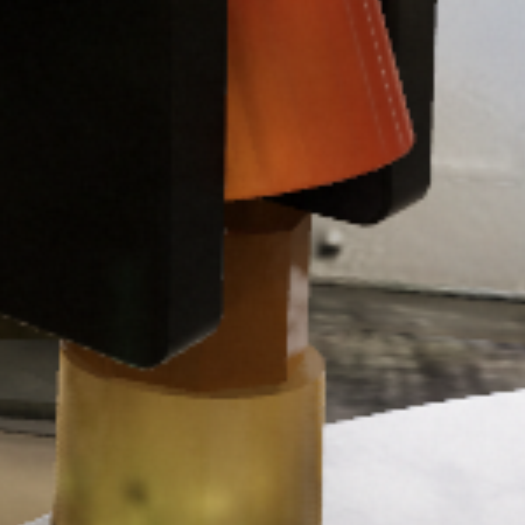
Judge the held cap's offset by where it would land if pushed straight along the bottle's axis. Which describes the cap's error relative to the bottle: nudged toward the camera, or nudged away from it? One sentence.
It's nudged toward the camera.
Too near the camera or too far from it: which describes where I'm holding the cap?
Too near the camera.
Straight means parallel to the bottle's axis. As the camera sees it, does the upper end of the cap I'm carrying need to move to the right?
Yes
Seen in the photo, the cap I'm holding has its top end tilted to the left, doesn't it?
Yes
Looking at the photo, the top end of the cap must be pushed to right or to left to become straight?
right
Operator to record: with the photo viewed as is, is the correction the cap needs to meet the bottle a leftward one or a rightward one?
Leftward
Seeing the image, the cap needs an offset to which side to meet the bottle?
The left
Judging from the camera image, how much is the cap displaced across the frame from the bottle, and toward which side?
4.1 mm toward the right
